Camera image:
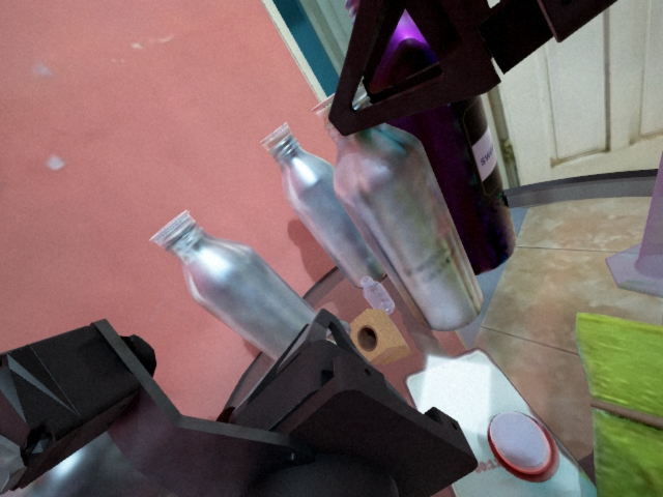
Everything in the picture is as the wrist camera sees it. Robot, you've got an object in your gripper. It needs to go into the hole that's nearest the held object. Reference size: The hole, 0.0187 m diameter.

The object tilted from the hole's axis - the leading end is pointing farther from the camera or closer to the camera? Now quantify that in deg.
5.5° farther
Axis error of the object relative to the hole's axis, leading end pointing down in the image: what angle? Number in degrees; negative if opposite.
+13.7
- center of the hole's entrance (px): [367, 338]
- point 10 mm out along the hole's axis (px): [360, 339]
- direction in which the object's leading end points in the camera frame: [0.62, 0.43, 0.65]
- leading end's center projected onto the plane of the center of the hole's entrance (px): [368, 330]
